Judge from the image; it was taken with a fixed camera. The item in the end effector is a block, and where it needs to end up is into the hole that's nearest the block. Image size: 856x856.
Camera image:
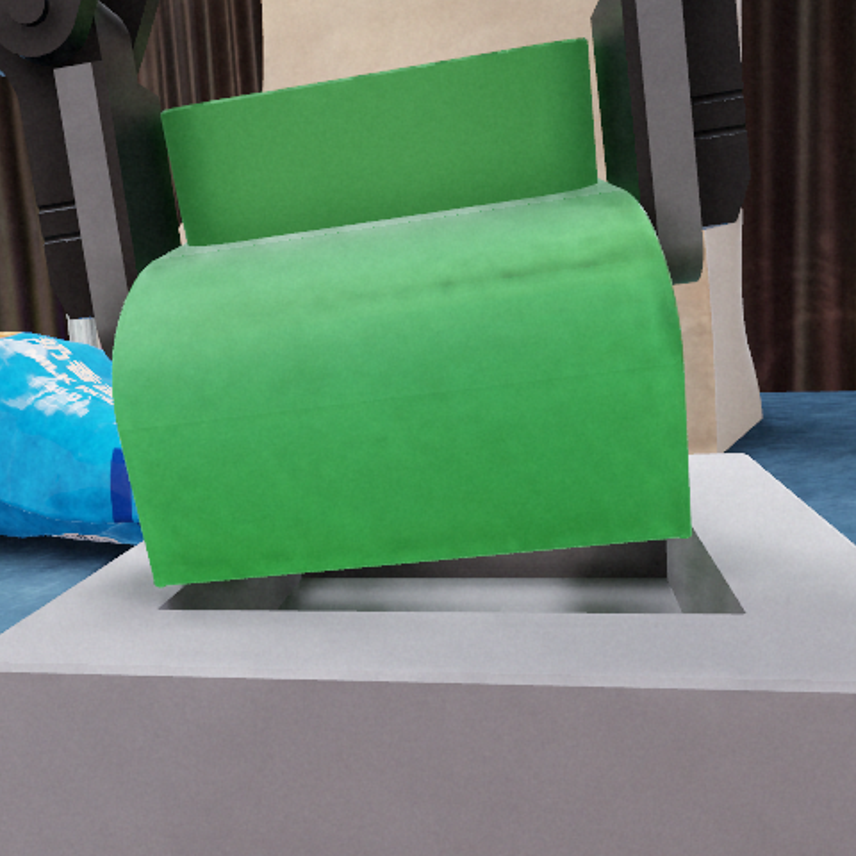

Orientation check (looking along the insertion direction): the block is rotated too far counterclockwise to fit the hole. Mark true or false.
True
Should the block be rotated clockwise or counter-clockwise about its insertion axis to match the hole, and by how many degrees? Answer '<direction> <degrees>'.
clockwise 5
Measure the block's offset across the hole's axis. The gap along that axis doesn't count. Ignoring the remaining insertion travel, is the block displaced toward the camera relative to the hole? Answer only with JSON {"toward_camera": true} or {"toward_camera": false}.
{"toward_camera": false}
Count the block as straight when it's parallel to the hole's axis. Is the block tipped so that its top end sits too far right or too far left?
left
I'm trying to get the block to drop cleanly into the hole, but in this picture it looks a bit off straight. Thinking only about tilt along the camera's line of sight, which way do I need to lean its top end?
Away from the camera
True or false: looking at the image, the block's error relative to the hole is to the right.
False
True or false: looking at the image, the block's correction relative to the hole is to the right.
True
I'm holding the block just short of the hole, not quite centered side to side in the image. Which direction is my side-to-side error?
Leftward.
